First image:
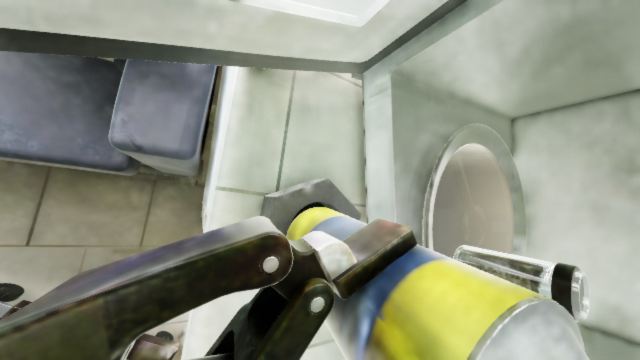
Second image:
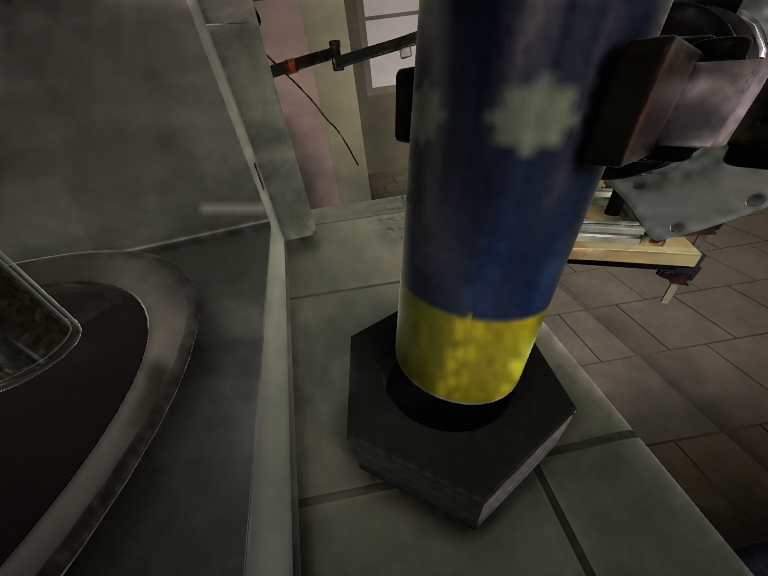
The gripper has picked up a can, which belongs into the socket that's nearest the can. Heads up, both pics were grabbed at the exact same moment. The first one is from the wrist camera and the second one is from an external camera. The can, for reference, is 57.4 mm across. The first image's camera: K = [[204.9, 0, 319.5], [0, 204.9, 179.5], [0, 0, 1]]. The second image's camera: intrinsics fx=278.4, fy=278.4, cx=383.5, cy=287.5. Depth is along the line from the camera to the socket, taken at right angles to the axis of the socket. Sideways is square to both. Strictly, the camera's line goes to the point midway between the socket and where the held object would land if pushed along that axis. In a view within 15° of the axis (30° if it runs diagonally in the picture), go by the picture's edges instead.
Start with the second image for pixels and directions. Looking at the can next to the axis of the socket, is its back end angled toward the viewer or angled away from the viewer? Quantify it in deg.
Away, 8.9°
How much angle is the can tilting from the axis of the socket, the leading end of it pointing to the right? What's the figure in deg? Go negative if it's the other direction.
-5.9
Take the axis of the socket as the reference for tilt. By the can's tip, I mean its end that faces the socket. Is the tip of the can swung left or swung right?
It's swung left.
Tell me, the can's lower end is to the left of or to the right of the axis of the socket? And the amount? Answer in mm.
Right, 4.1 mm
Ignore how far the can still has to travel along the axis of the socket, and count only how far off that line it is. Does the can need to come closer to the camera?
Yes.
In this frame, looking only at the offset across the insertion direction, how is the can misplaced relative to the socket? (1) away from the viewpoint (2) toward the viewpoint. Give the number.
1
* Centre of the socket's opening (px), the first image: x=319, y=235
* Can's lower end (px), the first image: x=317, y=239
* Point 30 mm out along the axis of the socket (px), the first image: x=338, y=242
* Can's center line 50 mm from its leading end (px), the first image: x=343, y=262
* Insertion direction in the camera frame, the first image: [-0.51, 0.05, 0.86]
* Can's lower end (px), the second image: x=455, y=353
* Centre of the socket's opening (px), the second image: x=445, y=366
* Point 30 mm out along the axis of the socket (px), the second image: x=447, y=322
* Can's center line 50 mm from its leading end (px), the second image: x=475, y=258
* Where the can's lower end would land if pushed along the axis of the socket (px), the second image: x=454, y=361
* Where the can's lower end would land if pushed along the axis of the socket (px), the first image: x=314, y=237
